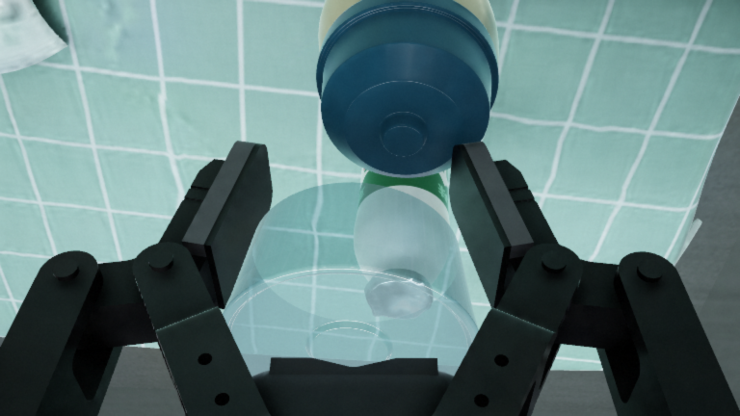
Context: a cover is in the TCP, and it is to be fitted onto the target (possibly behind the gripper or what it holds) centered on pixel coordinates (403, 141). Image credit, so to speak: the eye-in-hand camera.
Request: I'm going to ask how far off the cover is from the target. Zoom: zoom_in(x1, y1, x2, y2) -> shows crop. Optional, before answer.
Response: zoom_in(160, 90, 480, 410)
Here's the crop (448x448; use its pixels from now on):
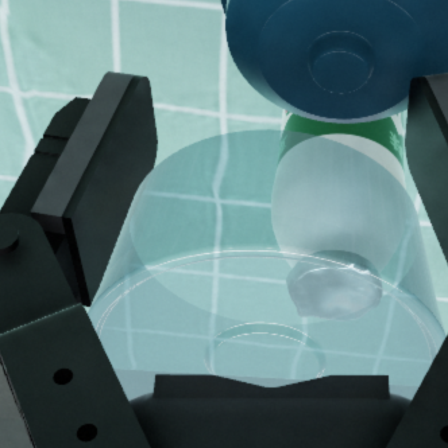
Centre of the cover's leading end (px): (274, 236)
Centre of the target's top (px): (341, 73)
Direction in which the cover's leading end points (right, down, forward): [0.04, -0.70, 0.72]
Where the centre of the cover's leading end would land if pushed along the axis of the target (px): (285, 124)

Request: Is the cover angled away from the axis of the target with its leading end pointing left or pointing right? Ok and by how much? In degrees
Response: Left, 1°

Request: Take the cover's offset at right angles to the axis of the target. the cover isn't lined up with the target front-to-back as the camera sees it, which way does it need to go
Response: forward, toward the camera

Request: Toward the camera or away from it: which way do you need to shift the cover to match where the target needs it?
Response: Toward

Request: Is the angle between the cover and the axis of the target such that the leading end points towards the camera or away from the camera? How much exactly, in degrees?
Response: Away, 1°

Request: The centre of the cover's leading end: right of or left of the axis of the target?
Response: Left

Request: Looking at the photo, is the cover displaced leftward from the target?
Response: Yes
